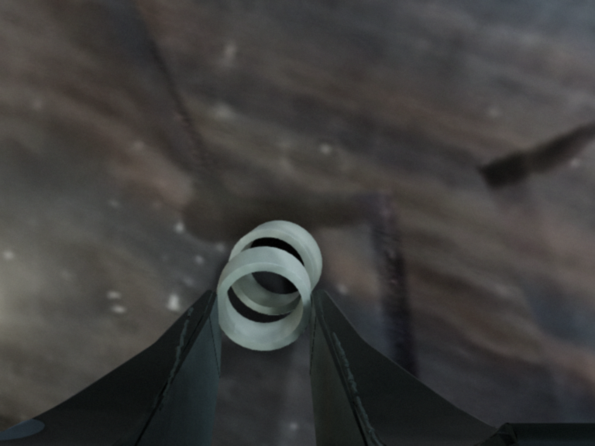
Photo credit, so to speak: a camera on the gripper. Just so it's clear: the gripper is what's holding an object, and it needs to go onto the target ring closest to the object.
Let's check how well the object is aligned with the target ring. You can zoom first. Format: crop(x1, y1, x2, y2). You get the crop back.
crop(190, 170, 400, 380)
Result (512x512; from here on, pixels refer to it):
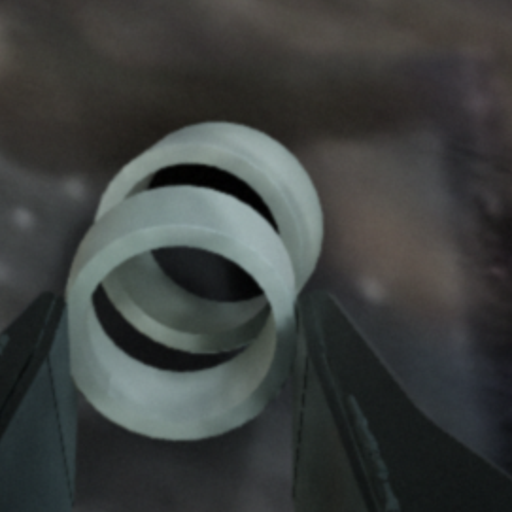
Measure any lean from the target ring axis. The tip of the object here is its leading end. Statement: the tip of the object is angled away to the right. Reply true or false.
false
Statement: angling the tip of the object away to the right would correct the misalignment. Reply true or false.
true
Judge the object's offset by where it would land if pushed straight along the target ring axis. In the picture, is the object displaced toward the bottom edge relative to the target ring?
Yes
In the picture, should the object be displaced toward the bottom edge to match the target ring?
No
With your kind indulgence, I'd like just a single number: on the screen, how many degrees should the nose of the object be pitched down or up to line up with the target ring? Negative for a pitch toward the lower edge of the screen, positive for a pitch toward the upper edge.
-7°
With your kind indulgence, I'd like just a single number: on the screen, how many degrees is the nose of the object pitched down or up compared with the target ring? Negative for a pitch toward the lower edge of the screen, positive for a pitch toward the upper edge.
+7°
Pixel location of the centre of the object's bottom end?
(182, 289)
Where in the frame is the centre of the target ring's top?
(195, 249)
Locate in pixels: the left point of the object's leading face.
(69, 293)
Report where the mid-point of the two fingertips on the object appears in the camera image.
(179, 277)
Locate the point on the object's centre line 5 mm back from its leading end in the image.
(180, 312)
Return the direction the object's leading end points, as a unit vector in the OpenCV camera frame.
[-0.02, -0.32, 0.95]
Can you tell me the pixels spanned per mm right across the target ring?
10.0
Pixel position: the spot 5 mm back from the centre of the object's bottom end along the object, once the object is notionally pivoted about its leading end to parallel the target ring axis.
(167, 305)
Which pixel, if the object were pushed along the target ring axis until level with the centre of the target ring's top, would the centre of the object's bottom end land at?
(196, 274)
